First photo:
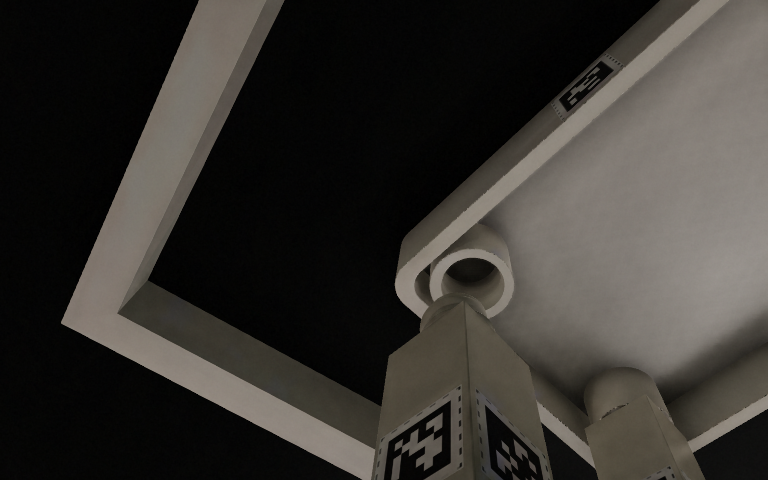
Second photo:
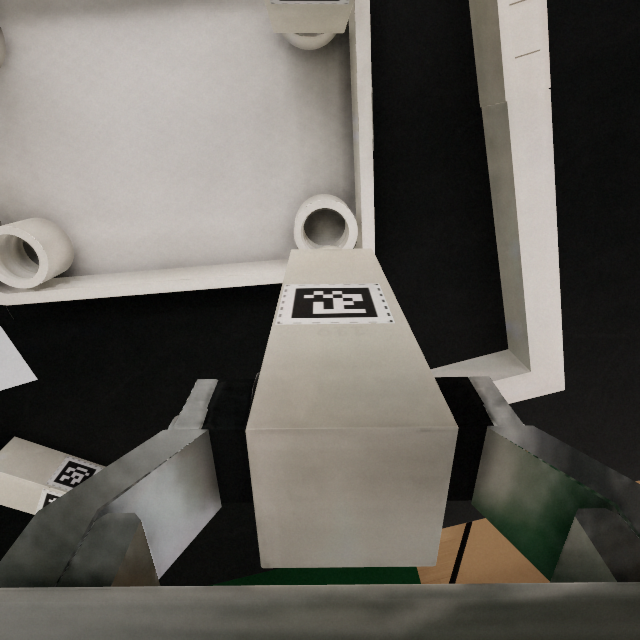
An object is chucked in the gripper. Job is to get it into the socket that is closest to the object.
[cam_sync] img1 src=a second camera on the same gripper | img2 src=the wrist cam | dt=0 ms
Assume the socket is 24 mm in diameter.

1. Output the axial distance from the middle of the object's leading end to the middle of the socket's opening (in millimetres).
32.7

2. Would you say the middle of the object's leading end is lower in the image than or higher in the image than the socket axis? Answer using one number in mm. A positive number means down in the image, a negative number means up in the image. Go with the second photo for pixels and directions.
8.9

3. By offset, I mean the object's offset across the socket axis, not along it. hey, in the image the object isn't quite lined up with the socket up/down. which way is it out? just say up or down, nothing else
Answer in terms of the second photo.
down

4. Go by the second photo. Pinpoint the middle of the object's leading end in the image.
(329, 267)

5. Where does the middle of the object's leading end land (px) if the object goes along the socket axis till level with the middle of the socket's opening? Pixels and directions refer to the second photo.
(326, 249)

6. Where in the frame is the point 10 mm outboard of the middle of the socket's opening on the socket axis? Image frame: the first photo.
(473, 299)

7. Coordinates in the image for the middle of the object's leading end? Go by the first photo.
(456, 317)

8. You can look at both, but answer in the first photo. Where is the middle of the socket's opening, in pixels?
(472, 286)

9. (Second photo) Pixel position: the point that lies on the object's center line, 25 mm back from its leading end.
(331, 286)

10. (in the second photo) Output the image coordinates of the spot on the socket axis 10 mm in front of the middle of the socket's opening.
(325, 236)

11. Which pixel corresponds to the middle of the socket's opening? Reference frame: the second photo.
(324, 232)

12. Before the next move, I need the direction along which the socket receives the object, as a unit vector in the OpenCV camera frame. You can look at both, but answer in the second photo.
[-0.03, -0.40, 0.92]

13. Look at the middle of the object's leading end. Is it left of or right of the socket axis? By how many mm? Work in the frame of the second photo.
0.9 mm right

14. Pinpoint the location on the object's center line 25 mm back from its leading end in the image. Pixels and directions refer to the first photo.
(458, 359)

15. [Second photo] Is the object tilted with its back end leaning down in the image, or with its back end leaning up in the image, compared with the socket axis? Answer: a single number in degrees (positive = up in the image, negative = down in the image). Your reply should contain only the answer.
-0.9

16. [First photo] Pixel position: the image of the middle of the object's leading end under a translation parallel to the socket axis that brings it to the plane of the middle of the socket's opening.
(456, 271)

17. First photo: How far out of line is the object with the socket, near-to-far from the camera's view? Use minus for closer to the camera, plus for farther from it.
-6.4 mm

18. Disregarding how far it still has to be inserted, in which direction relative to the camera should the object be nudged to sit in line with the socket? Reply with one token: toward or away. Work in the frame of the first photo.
away
